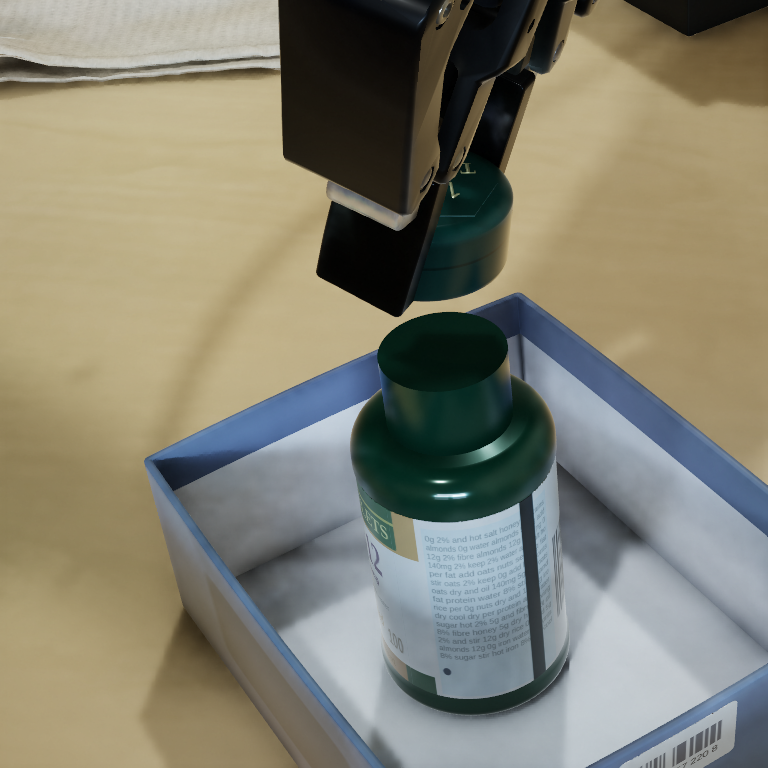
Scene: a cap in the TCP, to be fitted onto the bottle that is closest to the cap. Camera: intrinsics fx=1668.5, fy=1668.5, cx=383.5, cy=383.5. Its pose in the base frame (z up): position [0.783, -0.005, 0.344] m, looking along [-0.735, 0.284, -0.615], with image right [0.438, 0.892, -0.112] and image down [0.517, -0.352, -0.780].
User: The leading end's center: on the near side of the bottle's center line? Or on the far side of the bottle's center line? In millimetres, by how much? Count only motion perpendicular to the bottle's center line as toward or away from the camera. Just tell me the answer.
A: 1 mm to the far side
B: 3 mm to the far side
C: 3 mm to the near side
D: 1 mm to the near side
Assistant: B
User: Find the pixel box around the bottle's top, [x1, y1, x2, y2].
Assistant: [377, 311, 507, 392]
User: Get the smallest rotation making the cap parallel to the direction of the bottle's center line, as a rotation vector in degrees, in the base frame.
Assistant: [6, -4, 0]
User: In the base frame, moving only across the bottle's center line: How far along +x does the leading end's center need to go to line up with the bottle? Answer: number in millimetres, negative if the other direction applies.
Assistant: 4
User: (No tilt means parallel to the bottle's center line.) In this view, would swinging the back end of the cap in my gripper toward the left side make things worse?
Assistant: No
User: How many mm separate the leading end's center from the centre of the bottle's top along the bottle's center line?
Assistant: 26 mm
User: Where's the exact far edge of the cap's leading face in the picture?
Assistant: (416, 203)
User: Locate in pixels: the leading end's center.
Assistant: (421, 251)
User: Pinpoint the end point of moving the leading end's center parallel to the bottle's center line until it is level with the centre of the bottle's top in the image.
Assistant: (431, 343)
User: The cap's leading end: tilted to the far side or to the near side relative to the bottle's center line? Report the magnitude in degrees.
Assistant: 2° to the far side
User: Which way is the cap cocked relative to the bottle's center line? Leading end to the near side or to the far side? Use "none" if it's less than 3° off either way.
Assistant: none
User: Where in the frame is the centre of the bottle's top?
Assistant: (442, 350)
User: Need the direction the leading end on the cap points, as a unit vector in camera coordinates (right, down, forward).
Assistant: [-0.02, 0.77, 0.64]
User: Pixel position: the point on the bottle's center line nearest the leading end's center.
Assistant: (431, 258)
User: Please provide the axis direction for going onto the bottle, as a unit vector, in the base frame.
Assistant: [0.00, 0.00, -1.00]
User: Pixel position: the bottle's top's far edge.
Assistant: (437, 312)
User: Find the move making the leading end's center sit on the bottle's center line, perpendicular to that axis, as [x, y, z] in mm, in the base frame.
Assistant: [4.0, 0.7, 0.0]
